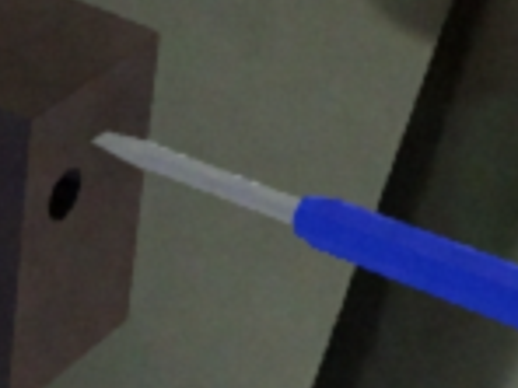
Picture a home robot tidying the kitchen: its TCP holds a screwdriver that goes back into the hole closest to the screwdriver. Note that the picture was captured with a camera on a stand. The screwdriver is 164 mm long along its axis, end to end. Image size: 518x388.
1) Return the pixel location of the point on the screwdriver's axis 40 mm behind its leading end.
(406,254)
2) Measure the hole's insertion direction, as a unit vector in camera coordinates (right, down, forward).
[-0.85, -0.36, 0.38]
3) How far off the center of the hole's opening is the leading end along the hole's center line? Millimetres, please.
0.4 mm
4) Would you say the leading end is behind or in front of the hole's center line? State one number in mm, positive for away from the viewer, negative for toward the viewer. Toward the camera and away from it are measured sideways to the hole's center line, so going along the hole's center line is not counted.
1.1
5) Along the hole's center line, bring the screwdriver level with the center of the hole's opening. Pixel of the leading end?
(95,135)
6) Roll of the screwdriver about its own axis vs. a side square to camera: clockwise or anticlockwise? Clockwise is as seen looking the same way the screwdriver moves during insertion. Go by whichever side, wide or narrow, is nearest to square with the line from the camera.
Anticlockwise
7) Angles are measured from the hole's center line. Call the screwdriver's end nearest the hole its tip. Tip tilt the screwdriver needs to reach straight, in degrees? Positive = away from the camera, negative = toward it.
-2.4°
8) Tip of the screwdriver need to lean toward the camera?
Yes
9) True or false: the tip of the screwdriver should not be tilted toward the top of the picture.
False
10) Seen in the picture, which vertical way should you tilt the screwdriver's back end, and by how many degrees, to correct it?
Down, 1.7°
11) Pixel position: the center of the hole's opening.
(64,195)
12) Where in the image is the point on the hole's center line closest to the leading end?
(67,196)
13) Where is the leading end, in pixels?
(98,136)
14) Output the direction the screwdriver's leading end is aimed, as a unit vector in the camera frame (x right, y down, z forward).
[-0.85, -0.32, 0.42]
